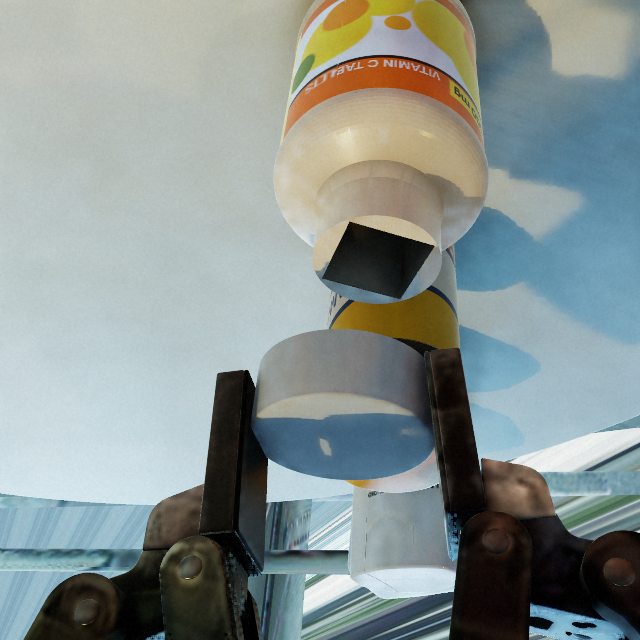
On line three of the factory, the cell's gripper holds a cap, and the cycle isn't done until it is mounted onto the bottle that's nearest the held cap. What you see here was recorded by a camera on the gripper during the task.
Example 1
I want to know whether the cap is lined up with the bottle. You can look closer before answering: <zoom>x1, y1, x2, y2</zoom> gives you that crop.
<zoom>190, 100, 560, 470</zoom>
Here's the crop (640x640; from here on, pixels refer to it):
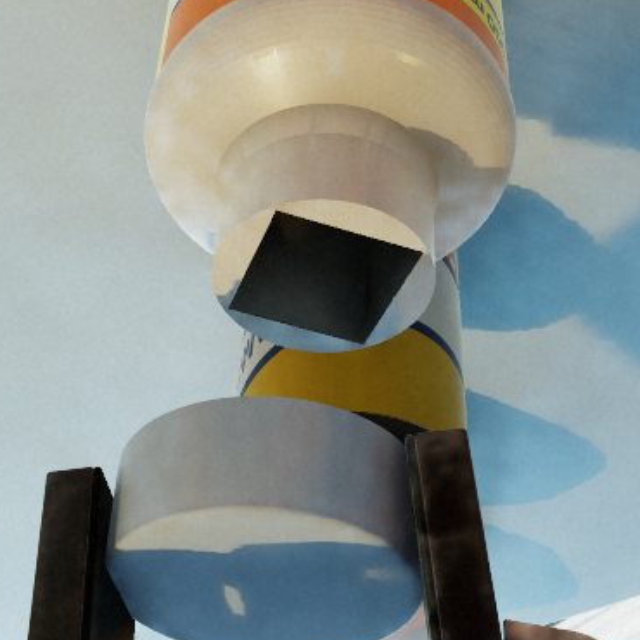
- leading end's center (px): (269, 484)
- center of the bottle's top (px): (322, 281)
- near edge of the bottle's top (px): (328, 199)
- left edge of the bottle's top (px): (210, 276)
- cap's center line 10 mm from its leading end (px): (264, 552)
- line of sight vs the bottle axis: 47°
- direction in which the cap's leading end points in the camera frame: [0.07, -0.80, 0.59]
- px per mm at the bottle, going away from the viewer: 4.9
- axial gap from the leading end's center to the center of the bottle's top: 28.7 mm
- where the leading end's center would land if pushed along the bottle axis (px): (280, 318)
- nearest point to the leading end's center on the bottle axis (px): (315, 451)
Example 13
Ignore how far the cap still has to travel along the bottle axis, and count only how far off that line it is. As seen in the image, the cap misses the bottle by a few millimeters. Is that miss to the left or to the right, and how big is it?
To the left, 5.6 mm
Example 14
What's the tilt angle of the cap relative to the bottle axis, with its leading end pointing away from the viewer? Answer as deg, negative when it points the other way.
-2
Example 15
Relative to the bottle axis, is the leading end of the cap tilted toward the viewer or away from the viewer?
toward
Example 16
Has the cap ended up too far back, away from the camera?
Yes
